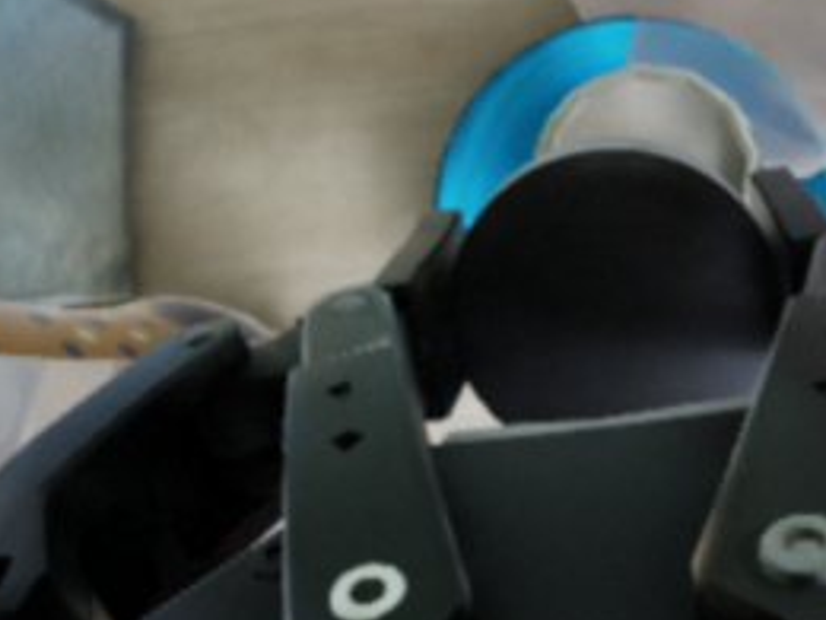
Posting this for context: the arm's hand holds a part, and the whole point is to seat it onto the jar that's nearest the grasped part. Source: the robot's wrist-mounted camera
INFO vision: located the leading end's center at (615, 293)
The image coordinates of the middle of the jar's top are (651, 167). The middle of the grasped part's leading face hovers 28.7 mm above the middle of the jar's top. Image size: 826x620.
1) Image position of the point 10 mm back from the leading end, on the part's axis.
(615, 314)

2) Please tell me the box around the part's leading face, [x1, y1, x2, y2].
[461, 137, 770, 432]

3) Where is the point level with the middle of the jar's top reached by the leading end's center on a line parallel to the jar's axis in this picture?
(616, 298)

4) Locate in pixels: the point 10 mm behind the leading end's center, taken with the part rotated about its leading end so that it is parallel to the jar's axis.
(615, 291)

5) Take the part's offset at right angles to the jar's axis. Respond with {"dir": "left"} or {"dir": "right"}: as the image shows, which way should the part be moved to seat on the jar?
{"dir": "right"}

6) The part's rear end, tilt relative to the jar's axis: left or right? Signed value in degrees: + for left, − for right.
0

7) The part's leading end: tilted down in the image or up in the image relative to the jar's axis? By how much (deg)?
up, 20 degrees

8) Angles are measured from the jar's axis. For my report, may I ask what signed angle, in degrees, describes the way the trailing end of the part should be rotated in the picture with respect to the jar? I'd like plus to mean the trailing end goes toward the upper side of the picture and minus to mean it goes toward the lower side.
+20°

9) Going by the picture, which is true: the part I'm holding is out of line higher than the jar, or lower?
lower

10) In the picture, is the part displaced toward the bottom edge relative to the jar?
Yes
